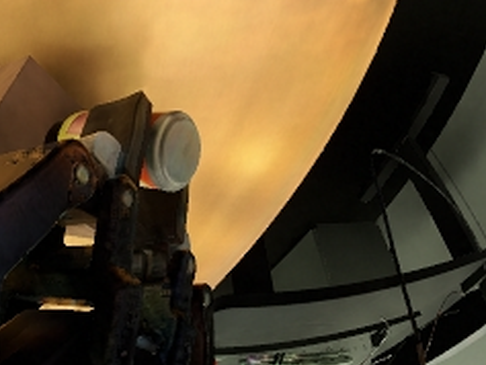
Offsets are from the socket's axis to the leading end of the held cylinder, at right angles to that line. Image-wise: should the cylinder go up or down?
Down
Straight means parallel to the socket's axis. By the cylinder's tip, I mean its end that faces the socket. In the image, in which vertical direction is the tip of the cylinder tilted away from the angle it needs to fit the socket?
Up
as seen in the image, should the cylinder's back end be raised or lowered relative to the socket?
it should be raised.
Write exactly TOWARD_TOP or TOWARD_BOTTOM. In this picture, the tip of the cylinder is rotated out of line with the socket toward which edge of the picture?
TOWARD_TOP
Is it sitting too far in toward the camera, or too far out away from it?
Too far out away from it
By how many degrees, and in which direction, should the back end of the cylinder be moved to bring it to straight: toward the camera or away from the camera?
4°, away from the camera
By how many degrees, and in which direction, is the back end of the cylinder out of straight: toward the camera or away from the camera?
4°, toward the camera
